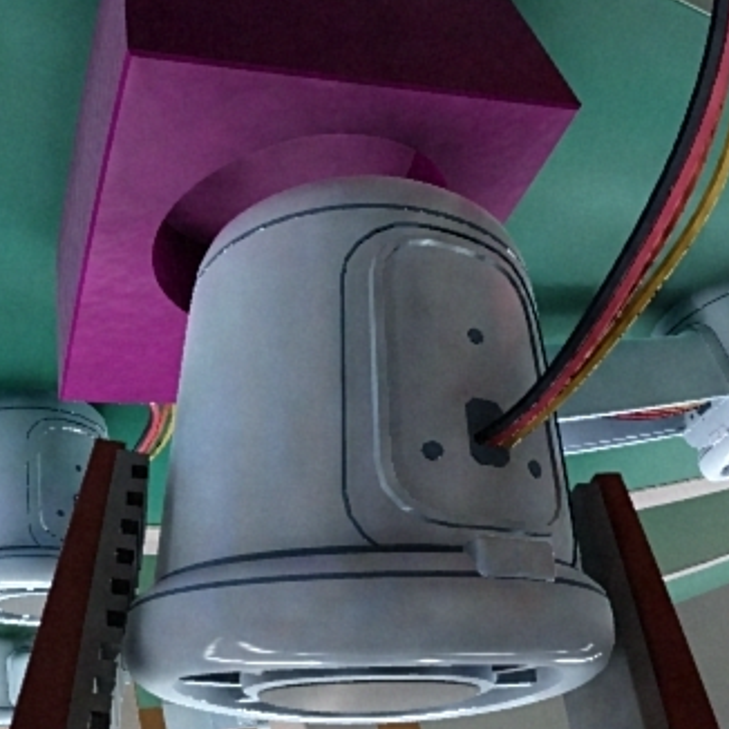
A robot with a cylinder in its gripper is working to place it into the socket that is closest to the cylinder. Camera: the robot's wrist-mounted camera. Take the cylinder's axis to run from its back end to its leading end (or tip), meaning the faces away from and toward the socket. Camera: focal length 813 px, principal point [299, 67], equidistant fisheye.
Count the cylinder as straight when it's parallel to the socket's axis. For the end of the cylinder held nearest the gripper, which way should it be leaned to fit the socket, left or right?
right
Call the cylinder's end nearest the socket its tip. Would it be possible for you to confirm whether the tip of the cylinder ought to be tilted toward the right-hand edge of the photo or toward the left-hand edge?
It ought to be tilted toward the left-hand edge.
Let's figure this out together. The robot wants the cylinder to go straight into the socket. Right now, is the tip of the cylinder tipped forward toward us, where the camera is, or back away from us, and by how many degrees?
Back away from us, 5 degrees.
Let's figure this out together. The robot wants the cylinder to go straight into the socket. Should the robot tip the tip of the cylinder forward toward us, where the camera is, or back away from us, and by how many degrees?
Forward toward us, 5 degrees.
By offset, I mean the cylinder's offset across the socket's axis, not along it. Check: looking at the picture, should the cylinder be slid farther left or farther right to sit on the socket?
Farther left
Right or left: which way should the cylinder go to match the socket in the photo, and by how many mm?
Left, 7.1 mm
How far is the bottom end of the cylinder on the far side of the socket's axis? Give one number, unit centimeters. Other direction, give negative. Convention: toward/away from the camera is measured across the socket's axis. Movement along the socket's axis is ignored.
-0.48
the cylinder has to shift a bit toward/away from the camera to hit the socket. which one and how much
away, 4.8 mm
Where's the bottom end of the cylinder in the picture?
[361, 278]
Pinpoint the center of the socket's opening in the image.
[306, 246]
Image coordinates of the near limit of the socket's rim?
[273, 143]
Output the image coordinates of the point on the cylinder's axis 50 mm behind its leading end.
[367, 593]
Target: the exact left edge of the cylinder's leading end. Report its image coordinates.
[212, 294]
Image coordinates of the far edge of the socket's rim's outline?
[331, 323]
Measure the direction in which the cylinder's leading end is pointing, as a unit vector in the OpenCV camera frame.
[0.03, -0.60, 0.80]
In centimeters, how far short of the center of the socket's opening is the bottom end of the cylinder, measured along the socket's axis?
1.26 cm
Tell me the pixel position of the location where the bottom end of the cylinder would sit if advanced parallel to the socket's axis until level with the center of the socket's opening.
[342, 218]
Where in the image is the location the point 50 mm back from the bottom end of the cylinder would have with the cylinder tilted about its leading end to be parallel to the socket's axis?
[456, 584]
